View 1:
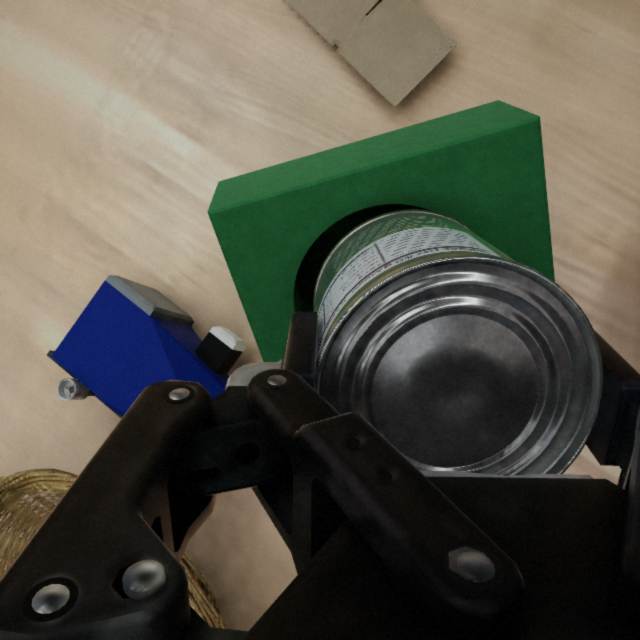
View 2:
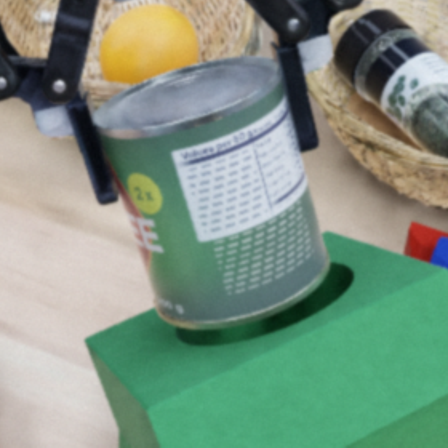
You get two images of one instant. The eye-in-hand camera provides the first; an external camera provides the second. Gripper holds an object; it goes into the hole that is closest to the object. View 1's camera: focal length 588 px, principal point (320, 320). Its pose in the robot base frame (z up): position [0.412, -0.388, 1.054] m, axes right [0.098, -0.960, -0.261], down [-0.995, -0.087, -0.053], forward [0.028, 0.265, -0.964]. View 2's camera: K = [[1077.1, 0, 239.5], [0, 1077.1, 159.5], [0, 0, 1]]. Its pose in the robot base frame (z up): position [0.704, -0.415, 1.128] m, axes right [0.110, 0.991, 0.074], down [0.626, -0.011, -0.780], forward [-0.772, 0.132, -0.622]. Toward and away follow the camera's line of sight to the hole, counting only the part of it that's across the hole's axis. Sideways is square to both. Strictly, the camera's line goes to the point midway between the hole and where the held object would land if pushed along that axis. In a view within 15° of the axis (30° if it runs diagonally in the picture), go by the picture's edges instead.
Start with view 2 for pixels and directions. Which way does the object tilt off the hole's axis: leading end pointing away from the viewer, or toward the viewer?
away
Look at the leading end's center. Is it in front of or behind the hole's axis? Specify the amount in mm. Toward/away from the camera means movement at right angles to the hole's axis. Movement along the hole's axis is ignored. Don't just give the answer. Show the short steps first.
View 2: leading end at (242, 281), hole at (264, 301)
View 1: leading end at (407, 304), hole at (388, 296)
Let g be the gap along the axis, d the offset away from view 2's camera, and s the offset to the right in view 2
s ≈ -5.1 mm
In view 2 it looks 9.6 mm out along the axis: 0.95 g + 0.31 d = 9.6
In view 1 it looks 5.1 mm out along the axis: 0.45 g + 0.83 d - 0.33 s = 5.1
Solving: g = 10.6 mm, d = -1.7 mm
Final answer: in front, 1.7 mm
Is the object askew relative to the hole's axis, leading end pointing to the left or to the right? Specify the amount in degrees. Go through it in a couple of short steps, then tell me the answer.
Leading end at (242, 281)
50 mm back along its center line: (205, 158)
If it were straight, that would be at (197, 155)
The difference has a component of 6.6 px to the right
At about 2.81 px/mm, that's 6.6 / 2.81 = 2.3 mm
Its back end leans asin(2.3 / 50) = 3° that way, so its leading end points to the left
Final answer: left, 3 degrees
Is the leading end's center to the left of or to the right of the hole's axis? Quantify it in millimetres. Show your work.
Leading end at (242, 281), hole at (264, 301)
Gap along the axis ≈ 10.6 mm
Pushed straight in, it lands at (251, 307)
Its miss has a component of 13.8 px to the left
Scale that way ≈ 2.7 px/mm
Offset = 13.8 / 2.7 = 5.1 mm
Final answer: left, 5.1 mm
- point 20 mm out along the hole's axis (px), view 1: (397, 321)
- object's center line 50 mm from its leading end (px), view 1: (435, 358)
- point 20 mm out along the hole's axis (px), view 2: (246, 252)
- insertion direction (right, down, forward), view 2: [0.32, 0.93, 0.18]
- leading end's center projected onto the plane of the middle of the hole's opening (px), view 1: (402, 291)
